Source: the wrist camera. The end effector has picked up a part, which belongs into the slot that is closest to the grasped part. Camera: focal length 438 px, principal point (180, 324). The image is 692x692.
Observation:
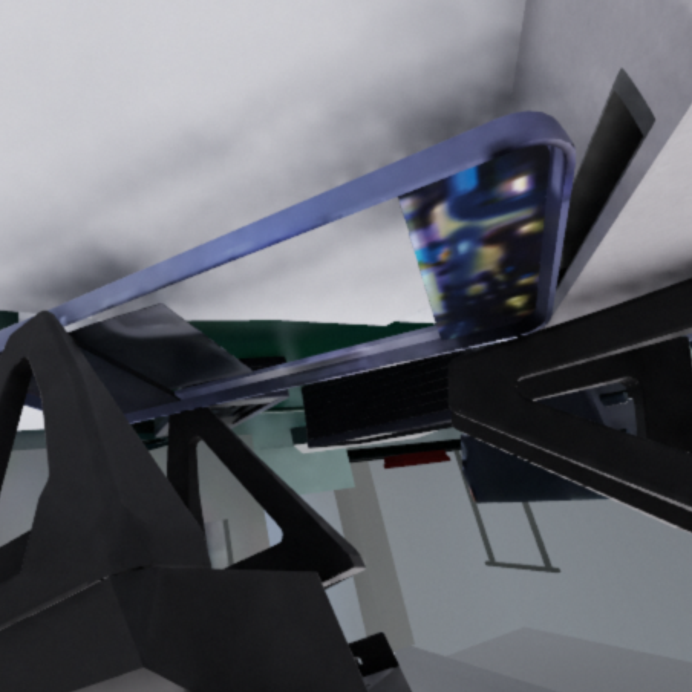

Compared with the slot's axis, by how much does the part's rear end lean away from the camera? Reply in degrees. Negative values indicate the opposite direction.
1
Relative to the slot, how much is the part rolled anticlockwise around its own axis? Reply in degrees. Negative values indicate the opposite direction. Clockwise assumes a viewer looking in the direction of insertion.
11
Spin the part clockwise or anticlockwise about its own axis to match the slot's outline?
clockwise
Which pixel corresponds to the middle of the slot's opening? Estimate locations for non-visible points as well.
(570, 230)
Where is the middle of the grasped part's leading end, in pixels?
(555, 243)
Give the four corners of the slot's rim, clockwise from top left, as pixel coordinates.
(614, 87), (644, 135), (548, 302), (535, 275)
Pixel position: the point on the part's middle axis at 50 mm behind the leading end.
(323, 311)
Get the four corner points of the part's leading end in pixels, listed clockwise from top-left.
(562, 109), (582, 137), (551, 324), (541, 302)
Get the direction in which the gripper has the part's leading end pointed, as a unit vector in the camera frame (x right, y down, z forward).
[0.84, -0.28, -0.47]
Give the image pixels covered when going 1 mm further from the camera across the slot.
1.7
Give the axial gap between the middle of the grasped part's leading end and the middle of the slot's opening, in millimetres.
3.0 mm
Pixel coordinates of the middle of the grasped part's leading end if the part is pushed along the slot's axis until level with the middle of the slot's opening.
(573, 238)
